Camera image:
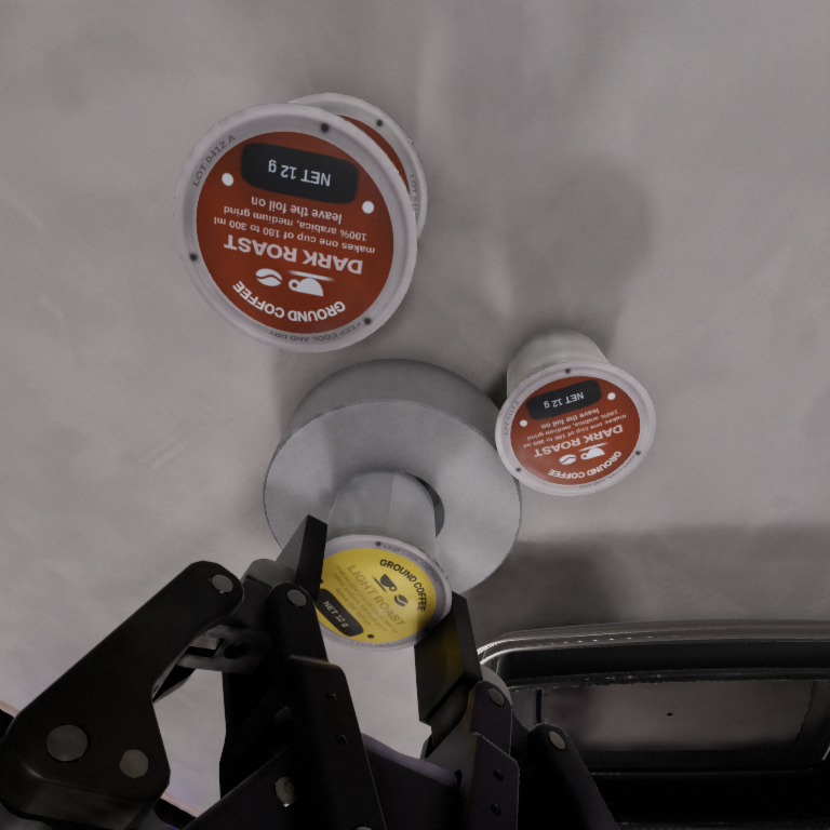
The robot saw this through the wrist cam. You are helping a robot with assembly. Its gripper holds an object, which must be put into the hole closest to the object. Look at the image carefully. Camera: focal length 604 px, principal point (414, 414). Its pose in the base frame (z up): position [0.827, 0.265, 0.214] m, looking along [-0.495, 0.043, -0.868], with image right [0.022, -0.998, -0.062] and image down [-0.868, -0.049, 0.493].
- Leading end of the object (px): (384, 507)
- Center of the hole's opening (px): (391, 514)
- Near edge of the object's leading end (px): (391, 467)
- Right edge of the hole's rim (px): (444, 522)
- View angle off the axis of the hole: 39.3°
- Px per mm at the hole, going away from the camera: 2.1
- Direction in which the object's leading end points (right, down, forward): [0.05, -0.50, 0.87]
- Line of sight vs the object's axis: 38.9°
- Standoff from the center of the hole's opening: 0.6 mm
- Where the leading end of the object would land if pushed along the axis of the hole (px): (385, 506)
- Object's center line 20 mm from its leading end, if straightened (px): (378, 543)
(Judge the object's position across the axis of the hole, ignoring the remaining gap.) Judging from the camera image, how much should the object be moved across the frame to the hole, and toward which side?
2.8 mm toward the right
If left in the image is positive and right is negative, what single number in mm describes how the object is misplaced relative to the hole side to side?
+2.8 mm
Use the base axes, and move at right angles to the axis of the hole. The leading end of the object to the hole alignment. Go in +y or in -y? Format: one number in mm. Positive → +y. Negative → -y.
-2.4
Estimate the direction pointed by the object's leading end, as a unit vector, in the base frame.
[0.00, 0.01, -1.00]
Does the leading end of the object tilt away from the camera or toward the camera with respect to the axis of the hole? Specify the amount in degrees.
0.1° toward
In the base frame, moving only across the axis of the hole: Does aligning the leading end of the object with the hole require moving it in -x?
Yes
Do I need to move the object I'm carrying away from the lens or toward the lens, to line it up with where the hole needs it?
I need to move it away from the lens.
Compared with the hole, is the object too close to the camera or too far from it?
Too close
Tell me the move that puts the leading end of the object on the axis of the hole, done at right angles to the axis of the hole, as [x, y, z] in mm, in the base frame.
[-3.4, -2.4, 0.0]
